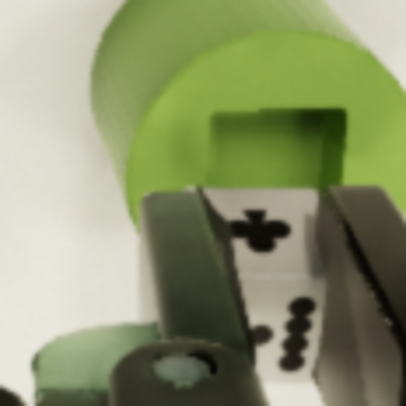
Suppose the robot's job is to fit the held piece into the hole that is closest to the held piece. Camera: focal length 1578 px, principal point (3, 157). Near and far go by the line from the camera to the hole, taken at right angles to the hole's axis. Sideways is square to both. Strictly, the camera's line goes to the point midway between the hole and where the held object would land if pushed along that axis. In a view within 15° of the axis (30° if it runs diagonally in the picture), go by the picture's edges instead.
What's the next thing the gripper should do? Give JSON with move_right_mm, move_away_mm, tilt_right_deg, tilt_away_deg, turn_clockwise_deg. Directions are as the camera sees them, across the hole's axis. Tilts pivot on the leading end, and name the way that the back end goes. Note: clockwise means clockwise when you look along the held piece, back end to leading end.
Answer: {"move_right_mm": 7.4, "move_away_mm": 4.4, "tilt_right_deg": 11, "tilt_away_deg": -11, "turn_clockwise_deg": -1}

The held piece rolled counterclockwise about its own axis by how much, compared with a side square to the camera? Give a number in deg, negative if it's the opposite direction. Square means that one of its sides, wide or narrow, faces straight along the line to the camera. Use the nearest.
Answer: -15

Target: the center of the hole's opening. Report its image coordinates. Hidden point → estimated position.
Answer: (275, 174)

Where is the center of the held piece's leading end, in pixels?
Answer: (240, 238)

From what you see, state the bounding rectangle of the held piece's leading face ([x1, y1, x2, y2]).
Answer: [166, 183, 318, 289]

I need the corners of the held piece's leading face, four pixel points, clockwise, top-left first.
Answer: (178, 183), (318, 183), (298, 289), (166, 289)

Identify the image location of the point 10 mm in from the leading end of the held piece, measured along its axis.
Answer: (253, 298)

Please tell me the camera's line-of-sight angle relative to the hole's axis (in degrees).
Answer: 28°

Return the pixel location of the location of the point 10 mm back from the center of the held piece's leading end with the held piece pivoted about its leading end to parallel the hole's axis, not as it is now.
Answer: (261, 278)

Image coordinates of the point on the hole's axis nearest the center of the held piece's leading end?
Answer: (313, 235)

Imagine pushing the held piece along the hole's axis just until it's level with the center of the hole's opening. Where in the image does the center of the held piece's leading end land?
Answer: (208, 176)

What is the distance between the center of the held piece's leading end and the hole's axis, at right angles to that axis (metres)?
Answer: 0.0085 m
